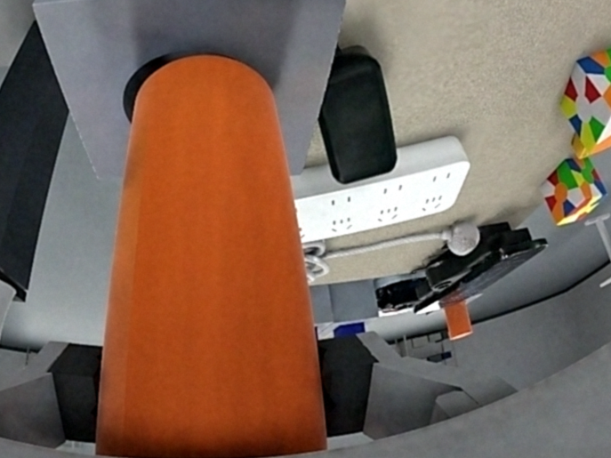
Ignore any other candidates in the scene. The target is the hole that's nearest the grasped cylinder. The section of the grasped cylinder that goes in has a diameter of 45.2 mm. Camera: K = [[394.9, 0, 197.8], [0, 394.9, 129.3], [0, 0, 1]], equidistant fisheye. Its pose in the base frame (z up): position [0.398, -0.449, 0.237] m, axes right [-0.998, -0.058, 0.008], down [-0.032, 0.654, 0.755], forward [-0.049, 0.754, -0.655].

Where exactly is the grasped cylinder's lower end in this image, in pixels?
(204,111)
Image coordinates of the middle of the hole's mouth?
(194,106)
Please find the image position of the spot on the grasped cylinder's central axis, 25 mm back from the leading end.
(206,172)
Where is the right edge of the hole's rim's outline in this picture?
(265,105)
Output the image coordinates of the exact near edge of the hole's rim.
(192,48)
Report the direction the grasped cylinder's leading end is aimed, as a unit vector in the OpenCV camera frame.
[0.00, -0.71, 0.70]
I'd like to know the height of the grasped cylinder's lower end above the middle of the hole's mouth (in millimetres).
6.7 mm
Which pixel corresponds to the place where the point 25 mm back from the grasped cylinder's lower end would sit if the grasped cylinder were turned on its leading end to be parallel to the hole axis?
(206,175)
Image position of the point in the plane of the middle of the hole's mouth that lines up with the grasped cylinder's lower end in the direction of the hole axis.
(204,97)
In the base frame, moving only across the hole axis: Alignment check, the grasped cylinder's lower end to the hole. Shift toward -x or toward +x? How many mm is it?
+x, 3.2 mm
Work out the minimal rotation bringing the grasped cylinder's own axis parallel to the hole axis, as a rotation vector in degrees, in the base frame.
[-4, 0, 0]
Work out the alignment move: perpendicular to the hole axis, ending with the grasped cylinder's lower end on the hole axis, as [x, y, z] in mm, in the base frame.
[3.2, 4.6, 0.0]
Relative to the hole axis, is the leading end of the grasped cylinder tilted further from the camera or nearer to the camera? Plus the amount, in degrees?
further, 3.6°
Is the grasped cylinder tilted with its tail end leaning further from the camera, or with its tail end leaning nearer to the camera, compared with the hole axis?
nearer
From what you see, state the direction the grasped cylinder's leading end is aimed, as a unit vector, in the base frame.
[-0.01, 0.06, -1.00]
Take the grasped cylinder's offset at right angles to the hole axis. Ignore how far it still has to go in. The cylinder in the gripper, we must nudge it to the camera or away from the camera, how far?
Away from the camera, 4.4 mm.
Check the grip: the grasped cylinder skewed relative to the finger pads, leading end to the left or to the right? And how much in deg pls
right, 0.3°
